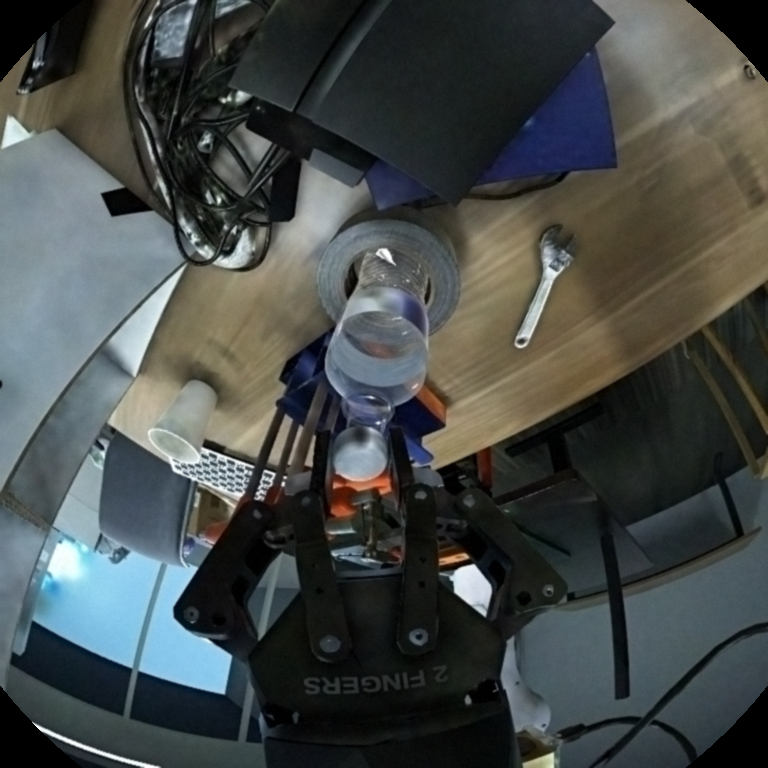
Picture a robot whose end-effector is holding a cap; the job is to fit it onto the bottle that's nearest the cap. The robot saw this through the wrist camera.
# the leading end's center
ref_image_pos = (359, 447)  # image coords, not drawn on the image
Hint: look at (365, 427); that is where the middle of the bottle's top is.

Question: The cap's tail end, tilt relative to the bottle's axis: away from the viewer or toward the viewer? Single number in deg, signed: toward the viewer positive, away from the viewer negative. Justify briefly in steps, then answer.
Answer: Leading end at (359, 447)
10 mm back along its center line: (360, 461)
If it were straight, that would be at (357, 464)
The difference has a component of 2.9 px toward the viewer
At about 1.06 px/mm, that's 2.9 / 1.06 = 2.7 mm
Its tail end leans asin(2.7 / 10) = 16° that way, so its leading end points away from the viewer
=> 16
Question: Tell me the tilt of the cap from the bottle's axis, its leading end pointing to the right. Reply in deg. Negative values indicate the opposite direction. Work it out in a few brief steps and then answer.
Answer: Leading end at (359, 447)
10 mm back along its center line: (360, 461)
If it were straight, that would be at (357, 464)
The difference has a component of 2.9 px to the right
At about 2.09 px/mm, that's 2.9 / 2.09 = 1.4 mm
Its tail end leans asin(1.4 / 10) = 8° that way, so its leading end points to the left
=> -8
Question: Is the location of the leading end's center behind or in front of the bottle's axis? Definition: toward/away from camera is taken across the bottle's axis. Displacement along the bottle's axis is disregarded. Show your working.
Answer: Leading end at (359, 447), bottle at (365, 427)
Gap along the axis ≈ 15.5 mm
Pushed straight on, it lands at (364, 422)
Its miss has a component of 3.7 px toward the viewer
Scale that way ≈ 1.14 px/mm
Offset = 3.7 / 1.14 = 3.2 mm
=> in front
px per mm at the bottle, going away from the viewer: 1.1
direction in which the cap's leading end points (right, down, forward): [-0.09, -0.51, 0.86]
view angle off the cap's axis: 41°
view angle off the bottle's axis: 53°
